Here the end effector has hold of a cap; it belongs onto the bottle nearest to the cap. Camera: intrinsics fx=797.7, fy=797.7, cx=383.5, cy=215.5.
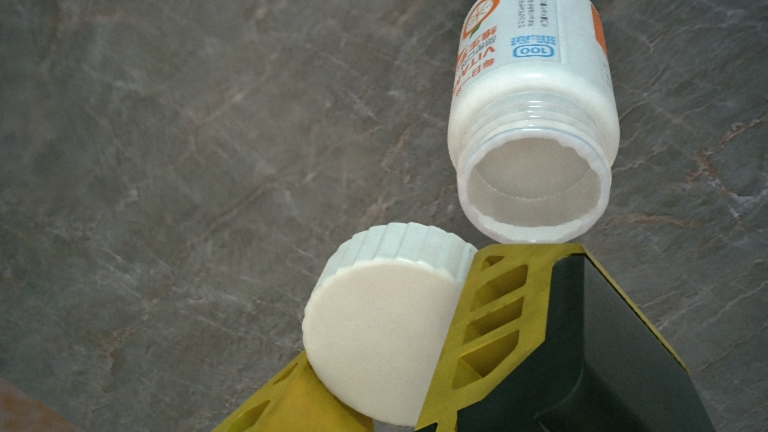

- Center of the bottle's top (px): (532, 192)
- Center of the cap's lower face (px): (412, 307)
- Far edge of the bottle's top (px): (525, 249)
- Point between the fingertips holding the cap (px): (416, 310)
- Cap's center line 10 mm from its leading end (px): (404, 334)
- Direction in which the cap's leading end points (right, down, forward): [0.21, -0.45, 0.87]
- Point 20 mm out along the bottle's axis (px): (533, 248)
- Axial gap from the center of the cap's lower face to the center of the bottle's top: 33.4 mm
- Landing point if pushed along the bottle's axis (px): (427, 210)
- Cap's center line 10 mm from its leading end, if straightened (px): (407, 342)
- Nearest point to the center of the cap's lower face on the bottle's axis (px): (534, 291)
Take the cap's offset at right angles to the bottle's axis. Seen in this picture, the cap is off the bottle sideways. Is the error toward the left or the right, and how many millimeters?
Toward the left, 25.1 mm
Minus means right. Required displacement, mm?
-25.1 mm
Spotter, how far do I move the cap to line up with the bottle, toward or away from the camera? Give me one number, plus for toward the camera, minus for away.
+7.8 mm
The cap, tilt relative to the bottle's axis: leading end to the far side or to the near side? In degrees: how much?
12° to the far side
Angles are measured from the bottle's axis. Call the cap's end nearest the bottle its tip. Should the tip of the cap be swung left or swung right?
It should be swung left.
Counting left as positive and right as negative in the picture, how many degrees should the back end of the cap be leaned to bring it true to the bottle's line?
-4°
